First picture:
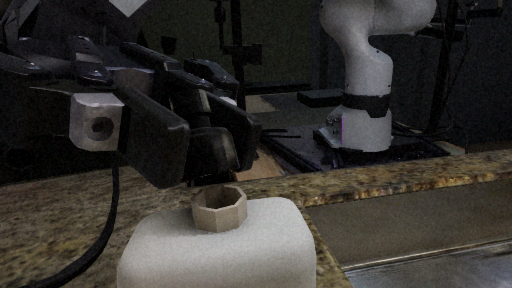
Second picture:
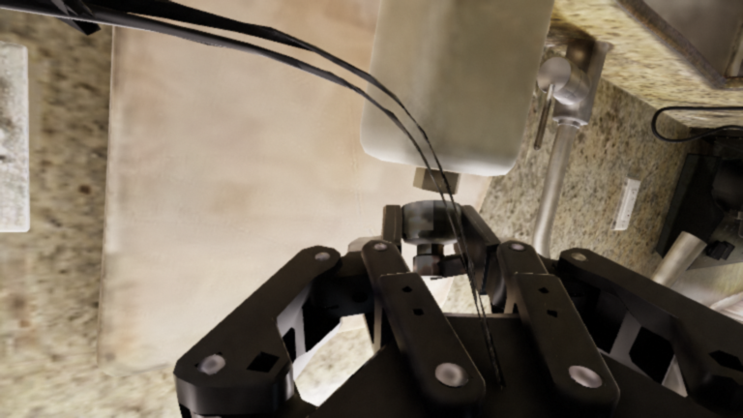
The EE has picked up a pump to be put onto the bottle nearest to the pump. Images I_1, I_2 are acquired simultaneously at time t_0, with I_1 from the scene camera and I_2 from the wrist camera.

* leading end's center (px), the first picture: (208, 177)
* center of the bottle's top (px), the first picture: (218, 196)
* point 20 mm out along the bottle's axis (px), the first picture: (213, 143)
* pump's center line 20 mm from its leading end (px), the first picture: (194, 122)
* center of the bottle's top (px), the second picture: (434, 189)
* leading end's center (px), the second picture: (430, 206)
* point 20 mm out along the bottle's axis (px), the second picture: (425, 233)
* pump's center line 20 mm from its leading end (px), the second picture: (430, 252)
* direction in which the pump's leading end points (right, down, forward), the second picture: [0.05, -0.97, 0.23]
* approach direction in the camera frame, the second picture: [0.18, -0.97, -0.17]
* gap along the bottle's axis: 7 mm
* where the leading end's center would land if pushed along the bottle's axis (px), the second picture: (434, 190)
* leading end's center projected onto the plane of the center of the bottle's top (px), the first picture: (210, 194)
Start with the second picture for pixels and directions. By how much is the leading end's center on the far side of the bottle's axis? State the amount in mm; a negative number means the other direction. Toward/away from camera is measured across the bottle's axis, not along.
-4
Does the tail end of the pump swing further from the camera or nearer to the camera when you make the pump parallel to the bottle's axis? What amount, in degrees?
further, 22.2°
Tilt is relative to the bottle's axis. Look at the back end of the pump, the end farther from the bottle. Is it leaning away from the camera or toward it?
Toward it
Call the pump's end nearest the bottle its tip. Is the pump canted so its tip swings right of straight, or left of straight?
Left
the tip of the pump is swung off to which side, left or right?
left
